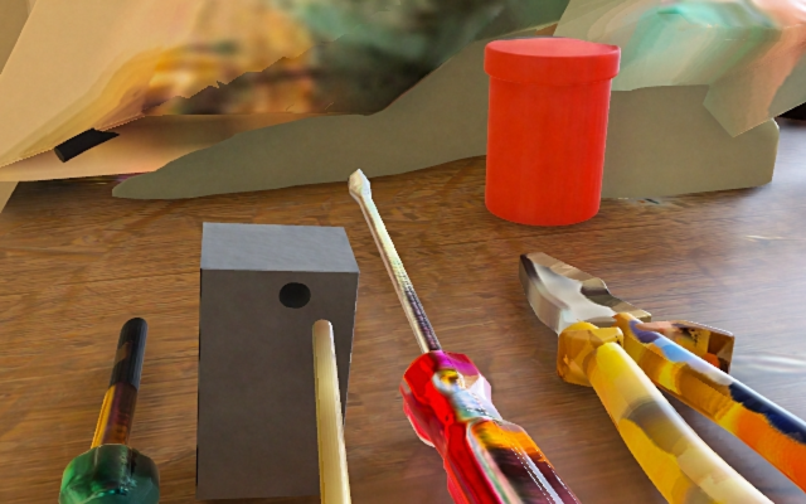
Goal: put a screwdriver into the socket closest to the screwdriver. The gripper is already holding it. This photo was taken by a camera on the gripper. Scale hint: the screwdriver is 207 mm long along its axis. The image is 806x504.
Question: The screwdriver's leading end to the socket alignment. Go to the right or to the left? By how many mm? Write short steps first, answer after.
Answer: Leading end at (322, 327), socket at (294, 295)
Gap along the axis ≈ 22.8 mm
Pushed straight in, it lands at (312, 284)
Its miss has a component of 19.5 px to the right
Scale that way ≈ 4.07 px/mm
Offset = 19.5 / 4.07 = 4.8 mm
Answer: left, 4.8 mm
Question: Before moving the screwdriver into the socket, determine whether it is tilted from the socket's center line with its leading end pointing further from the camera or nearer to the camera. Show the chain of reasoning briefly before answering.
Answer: Leading end at (322, 327)
50 mm back along its center line: (316, 454)
If it were straight, that would be at (354, 467)
The difference has a component of 19.8 px nearer to the camera
At about 4.9 px/mm, that's 19.8 / 4.9 = 4.0 mm
Its tail end leans asin(4.0 / 50) = 5° that way, so its leading end points further from the camera
Answer: further
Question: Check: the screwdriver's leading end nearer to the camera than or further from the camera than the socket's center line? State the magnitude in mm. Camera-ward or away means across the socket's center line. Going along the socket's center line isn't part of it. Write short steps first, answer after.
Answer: Leading end at (322, 327), socket at (294, 295)
Gap along the axis ≈ 22.8 mm
Pushed straight in, it lands at (312, 284)
Its miss has a component of 7.0 px nearer to the camera
Scale that way ≈ 3.64 px/mm
Offset = 7.0 / 3.64 = 1.9 mm
Answer: nearer, 1.9 mm
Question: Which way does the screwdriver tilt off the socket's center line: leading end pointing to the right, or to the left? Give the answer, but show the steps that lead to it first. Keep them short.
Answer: Leading end at (322, 327)
50 mm back along its center line: (316, 454)
If it were straight, that would be at (354, 467)
The difference has a component of 33.8 px to the left
At about 6.07 px/mm, that's 33.8 / 6.07 = 5.6 mm
Its tail end leans asin(5.6 / 50) = 6° that way, so its leading end points to the right
Answer: right
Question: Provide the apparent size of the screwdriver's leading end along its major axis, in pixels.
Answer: 20 px
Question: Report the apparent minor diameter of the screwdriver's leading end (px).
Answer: 18 px
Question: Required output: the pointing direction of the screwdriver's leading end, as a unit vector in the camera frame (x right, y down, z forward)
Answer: [-0.07, -0.33, 0.94]
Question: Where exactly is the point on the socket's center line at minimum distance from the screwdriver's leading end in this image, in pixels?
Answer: (302, 339)
